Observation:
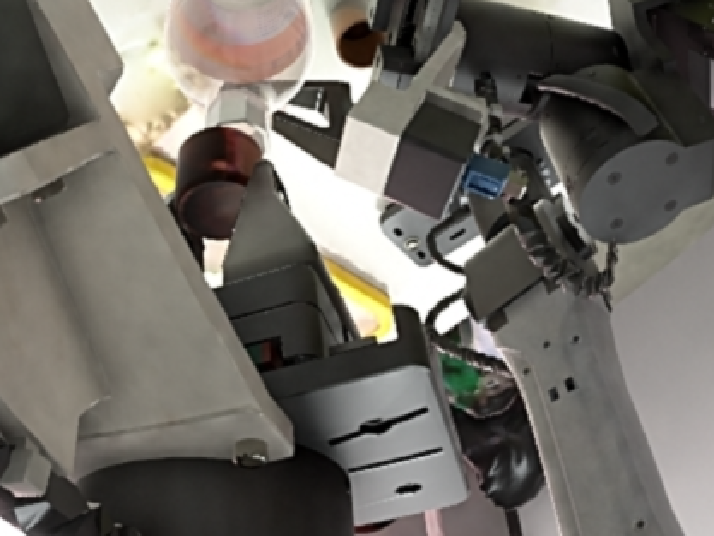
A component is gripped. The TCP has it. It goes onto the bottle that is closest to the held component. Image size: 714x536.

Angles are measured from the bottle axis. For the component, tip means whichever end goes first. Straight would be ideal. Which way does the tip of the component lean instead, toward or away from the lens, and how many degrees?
Toward the lens, 4°

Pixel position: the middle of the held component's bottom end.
[220, 160]

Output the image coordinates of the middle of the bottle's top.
[237, 146]

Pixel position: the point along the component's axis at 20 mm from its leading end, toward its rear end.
[219, 203]

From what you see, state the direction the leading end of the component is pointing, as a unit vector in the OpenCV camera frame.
[0.00, -0.67, 0.74]

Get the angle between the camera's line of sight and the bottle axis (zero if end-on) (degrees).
35°

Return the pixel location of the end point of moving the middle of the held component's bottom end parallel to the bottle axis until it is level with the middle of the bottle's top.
[221, 145]
